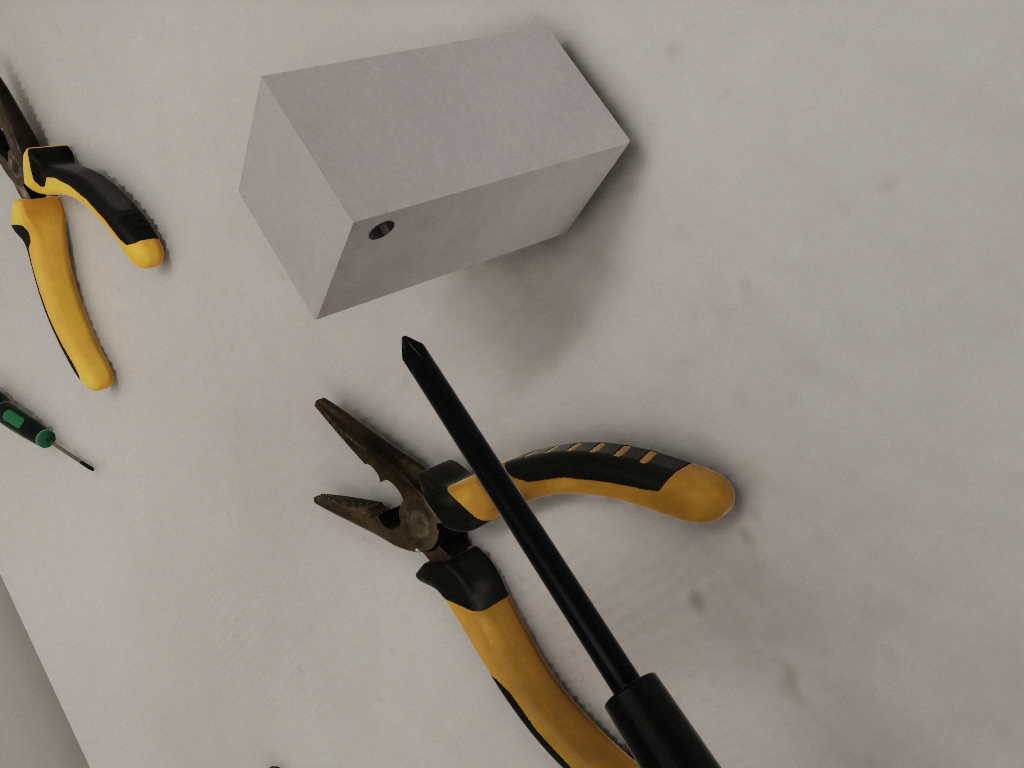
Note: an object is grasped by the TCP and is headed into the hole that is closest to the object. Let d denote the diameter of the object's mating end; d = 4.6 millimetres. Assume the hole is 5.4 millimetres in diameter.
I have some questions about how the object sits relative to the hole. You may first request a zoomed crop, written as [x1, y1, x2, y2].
[170, 110, 540, 480]
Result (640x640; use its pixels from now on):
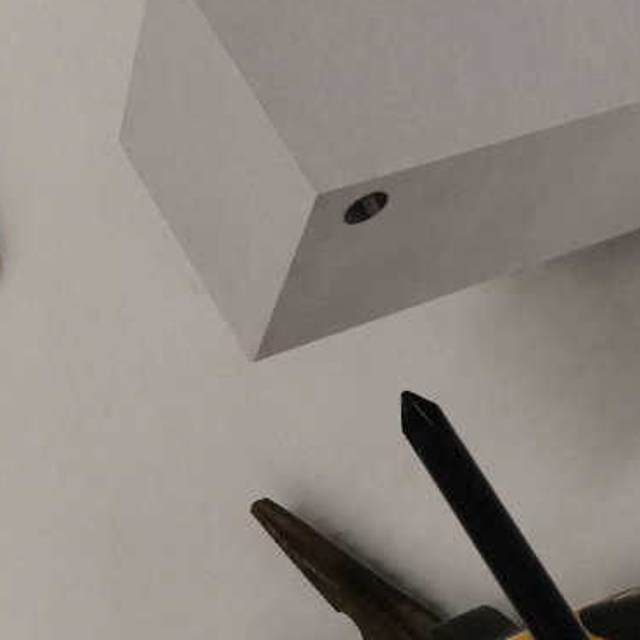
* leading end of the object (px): [404, 393]
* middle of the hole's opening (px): [366, 208]
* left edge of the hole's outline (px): [344, 221]
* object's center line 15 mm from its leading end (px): [473, 500]
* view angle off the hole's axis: 64.8 deg
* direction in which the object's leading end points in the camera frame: [-0.50, -0.73, 0.46]
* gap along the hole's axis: 19.8 mm
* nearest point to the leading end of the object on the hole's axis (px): [461, 359]
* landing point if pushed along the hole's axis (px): [310, 240]

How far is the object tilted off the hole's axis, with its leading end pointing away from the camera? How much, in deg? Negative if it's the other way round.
+15.0

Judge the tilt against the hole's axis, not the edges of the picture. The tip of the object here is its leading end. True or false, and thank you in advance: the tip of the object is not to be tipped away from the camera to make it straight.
True

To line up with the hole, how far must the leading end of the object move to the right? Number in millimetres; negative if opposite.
+6.8

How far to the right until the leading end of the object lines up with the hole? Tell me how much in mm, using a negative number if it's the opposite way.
+6.8
